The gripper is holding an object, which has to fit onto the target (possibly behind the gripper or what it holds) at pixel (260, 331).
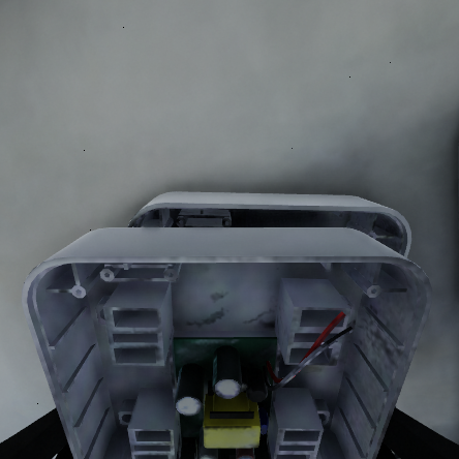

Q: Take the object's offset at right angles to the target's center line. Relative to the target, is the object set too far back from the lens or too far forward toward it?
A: Too far back from the lens, 2.2 mm.
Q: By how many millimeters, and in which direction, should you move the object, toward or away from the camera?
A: 2.2 mm toward the camera
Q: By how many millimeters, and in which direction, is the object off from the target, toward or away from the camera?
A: 2.2 mm away from the camera
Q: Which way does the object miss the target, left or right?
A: left
